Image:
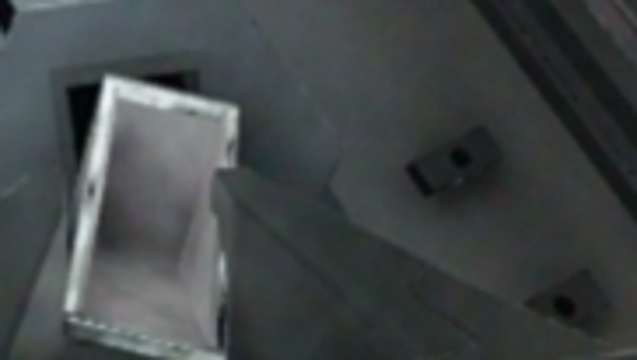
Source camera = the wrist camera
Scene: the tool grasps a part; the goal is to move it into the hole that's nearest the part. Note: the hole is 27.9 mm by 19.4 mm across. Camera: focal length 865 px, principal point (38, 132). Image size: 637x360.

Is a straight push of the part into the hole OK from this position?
Not yet. Twist the part 22 degrees counterclockwise, as seen from its rear end. Then push it straight in.

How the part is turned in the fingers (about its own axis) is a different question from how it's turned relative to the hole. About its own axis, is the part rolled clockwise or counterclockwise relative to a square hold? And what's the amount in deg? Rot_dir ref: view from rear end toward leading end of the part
Clockwise, 15 degrees
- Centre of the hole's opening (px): (142, 171)
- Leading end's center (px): (145, 180)
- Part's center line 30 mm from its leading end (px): (171, 239)
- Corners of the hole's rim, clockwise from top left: (64, 86), (198, 69), (218, 254), (88, 270)
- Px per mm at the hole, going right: 6.8
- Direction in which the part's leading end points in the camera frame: [0.03, -0.15, 0.99]

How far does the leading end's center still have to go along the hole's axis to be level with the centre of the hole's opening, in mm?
Hard to tell from nearly end-on: probably 0 to 12 mm. A look from the side would settle it.
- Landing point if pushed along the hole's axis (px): (142, 173)
